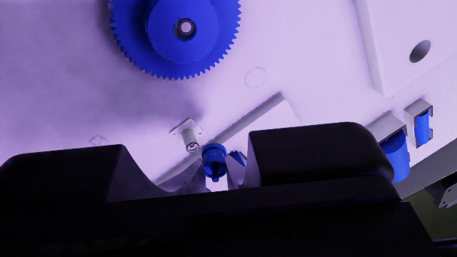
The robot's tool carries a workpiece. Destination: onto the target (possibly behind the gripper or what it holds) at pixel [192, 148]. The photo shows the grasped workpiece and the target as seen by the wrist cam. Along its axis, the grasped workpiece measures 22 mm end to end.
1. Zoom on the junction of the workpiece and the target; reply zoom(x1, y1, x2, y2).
zoom(160, 110, 260, 210)
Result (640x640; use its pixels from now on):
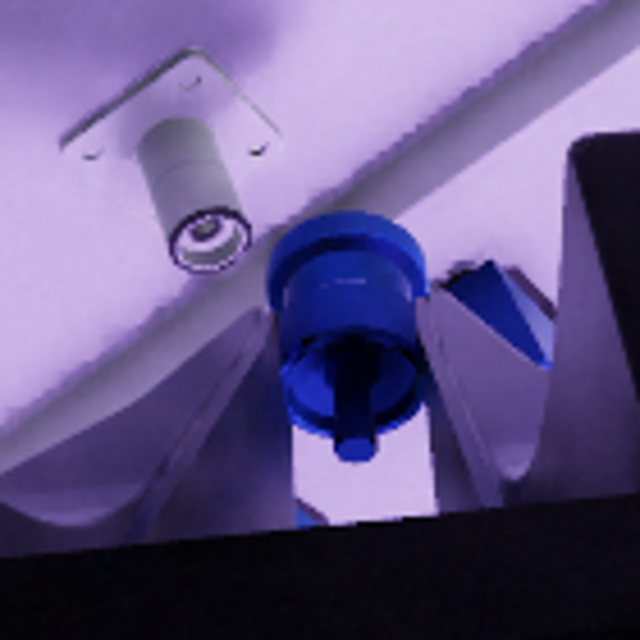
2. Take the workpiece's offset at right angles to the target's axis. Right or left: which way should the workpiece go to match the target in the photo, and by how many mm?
Left, 11 mm
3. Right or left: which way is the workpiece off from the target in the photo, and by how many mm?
Right, 11 mm
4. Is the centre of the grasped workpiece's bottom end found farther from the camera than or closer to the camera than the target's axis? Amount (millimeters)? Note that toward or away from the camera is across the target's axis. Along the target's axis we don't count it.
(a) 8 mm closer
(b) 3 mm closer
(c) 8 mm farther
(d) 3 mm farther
b
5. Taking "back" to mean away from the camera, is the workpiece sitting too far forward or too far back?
too far forward
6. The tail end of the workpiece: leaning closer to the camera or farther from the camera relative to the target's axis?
closer
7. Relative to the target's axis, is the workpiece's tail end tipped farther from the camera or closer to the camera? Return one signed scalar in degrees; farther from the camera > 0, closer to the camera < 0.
-6
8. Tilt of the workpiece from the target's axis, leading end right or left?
right
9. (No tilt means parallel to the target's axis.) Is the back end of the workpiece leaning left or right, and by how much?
Left, 14°
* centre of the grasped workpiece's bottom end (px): x=346, y=269
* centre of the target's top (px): x=211, y=243
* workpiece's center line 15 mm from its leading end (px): x=352, y=386
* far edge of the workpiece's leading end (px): x=365, y=326
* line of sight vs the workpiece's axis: 42°
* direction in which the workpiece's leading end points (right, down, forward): [-0.07, -0.60, 0.80]
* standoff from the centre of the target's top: 13 mm
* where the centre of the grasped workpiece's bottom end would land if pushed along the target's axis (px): x=305, y=177
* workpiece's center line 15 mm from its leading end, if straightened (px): x=397, y=385
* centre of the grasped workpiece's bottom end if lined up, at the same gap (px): x=246, y=338
